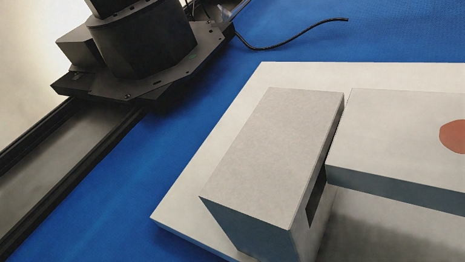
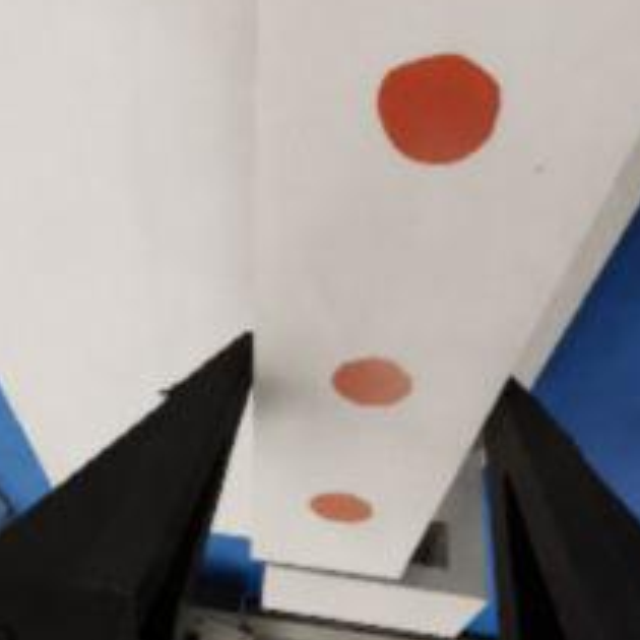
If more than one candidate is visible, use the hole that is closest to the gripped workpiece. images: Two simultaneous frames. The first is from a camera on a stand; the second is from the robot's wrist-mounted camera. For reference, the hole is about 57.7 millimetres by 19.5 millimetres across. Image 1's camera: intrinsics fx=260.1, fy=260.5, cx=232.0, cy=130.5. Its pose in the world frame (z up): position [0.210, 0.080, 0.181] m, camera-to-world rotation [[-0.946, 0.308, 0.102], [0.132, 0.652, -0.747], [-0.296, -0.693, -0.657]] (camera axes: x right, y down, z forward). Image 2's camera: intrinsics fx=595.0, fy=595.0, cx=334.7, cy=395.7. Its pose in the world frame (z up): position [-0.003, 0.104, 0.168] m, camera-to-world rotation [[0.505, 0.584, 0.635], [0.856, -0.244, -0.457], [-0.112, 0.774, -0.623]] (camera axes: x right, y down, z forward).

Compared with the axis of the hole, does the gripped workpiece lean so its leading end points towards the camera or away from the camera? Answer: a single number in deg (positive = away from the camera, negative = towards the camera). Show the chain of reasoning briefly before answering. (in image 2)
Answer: Leading end at x=327, y=548
50 mm back along its center line: x=344, y=483
If it were straight, that would be at x=346, y=482
The difference has a component of 1.6 px towards the camera
At about 2.81 px/mm, that's 1.6 / 2.81 = 0.6 mm
Its tail end leans asin(0.6 / 50) = 1° that way, so its leading end points away from the camera
Final answer: 1
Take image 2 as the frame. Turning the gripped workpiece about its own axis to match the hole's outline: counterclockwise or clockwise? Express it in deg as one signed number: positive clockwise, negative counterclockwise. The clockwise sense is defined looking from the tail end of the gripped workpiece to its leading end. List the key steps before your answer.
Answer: Across its leading end, its midline runs from x=255, y=538 to x=399, y=558
Matched to the hole, that would run from x=255, y=537 to x=399, y=559
So it's rolled about 1° counterclockwise
Final answer: 1
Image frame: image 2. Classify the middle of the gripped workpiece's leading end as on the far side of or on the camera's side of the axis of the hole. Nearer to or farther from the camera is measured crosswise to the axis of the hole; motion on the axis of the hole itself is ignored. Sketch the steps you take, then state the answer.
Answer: Image 2: leading end at x=327, y=548, hole at x=376, y=534
Image 1: leading end at x=340, y=132, hole at x=325, y=170
Let g be the gap along the axis, d the offset away from image 2's camera, and s the offset to the right in image 2
s ≈ -15.5 mm
In image 2 it looks -12.4 mm out along the axis: 0.46 g + 0.89 d + 0.06 s = -12.4
In image 1 it looks 3.1 mm out along the axis: 0.98 g + 0.14 d - 0.15 s = 3.1
Solving: g = 2.8 mm, d = -14.4 mm
Final answer: Camera's side
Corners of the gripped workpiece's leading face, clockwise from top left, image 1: x=351, y=87, x=351, y=108, x=327, y=183, x=324, y=163
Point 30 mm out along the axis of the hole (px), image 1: x=392, y=186
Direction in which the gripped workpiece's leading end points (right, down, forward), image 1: [-0.83, -0.14, 0.54]
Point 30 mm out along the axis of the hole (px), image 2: x=391, y=497
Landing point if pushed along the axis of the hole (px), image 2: x=326, y=551
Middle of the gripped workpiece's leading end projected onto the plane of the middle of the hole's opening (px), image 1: x=334, y=131
